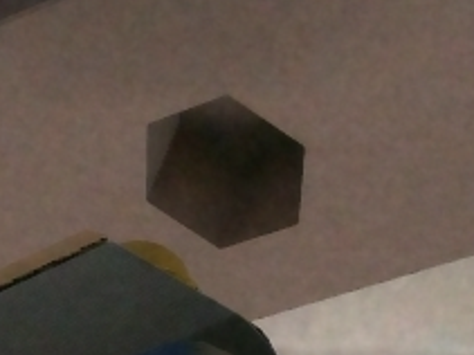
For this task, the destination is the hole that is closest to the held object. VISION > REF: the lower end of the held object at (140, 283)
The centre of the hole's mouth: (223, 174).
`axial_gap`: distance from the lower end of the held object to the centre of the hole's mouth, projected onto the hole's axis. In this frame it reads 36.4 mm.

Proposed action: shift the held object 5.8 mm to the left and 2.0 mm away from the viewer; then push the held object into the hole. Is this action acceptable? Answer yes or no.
No. That move goes the wrong way. Swing the held object's back end 7° to the left and 14° away from the viewer, pivoting on its leading end. Move the held object 5.8 mm to the right and 2.0 mm away from the viewer. Then guide it straight in.
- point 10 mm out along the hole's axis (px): (211, 208)
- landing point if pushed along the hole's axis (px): (193, 151)
